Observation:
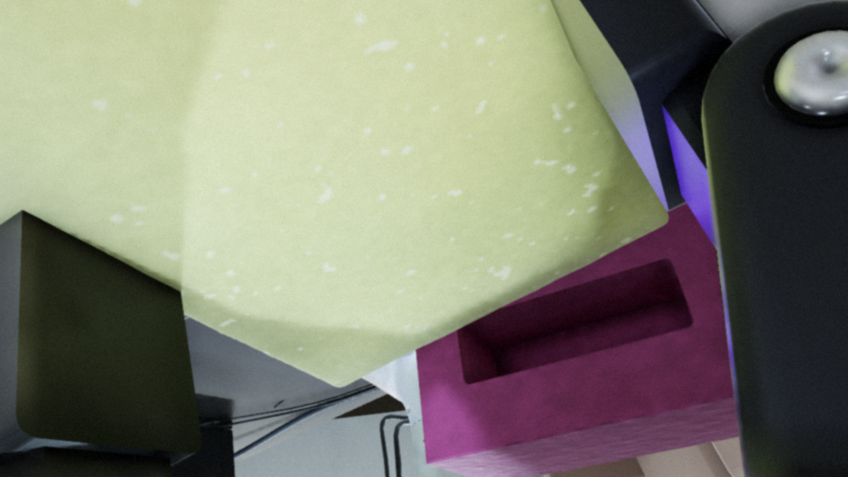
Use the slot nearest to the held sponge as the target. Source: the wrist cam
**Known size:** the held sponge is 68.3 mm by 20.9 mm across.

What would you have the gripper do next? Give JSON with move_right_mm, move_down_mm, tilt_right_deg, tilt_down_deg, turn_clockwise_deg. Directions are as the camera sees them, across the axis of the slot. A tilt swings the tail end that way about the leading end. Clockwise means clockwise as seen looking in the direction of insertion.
{"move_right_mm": -3.9, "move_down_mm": -15.2, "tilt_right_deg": -1, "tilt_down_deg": 1, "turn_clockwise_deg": 11}
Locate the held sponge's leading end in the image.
(477, 270)
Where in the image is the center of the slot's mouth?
(563, 323)
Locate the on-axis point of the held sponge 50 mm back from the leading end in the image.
(323, 107)
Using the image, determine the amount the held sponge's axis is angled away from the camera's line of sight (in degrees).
34 degrees
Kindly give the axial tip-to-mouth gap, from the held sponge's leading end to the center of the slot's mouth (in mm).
74.5 mm
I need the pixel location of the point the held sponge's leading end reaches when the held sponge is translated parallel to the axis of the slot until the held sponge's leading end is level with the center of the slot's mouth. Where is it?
(583, 372)
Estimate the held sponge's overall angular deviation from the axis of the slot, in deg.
2 degrees
